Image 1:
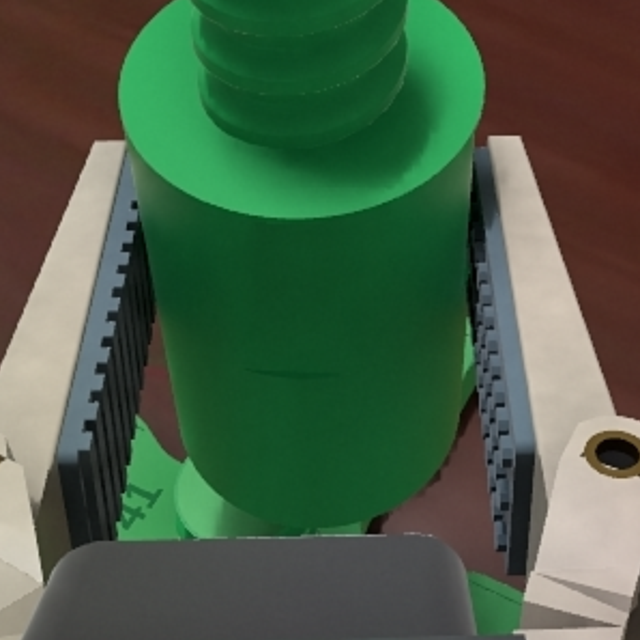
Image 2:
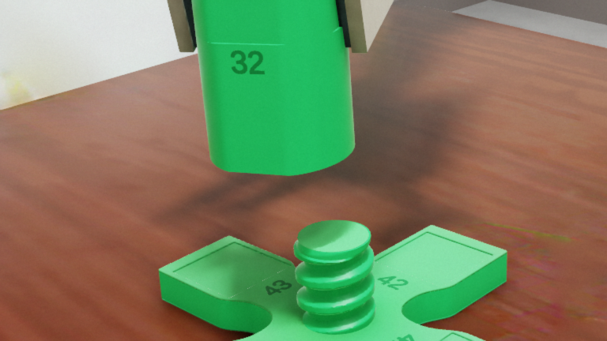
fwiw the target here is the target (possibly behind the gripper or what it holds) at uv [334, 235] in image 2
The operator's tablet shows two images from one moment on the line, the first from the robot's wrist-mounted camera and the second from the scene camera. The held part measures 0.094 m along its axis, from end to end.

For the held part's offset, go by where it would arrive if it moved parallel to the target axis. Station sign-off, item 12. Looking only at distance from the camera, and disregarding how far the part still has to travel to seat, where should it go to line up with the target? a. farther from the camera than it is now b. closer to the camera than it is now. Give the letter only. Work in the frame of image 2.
b
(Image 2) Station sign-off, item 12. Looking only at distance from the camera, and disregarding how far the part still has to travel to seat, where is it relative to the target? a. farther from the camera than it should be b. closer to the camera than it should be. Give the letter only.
a
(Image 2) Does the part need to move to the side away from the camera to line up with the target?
No
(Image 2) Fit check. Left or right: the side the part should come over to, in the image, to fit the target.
Right
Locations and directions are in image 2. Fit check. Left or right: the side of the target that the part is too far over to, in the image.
Left
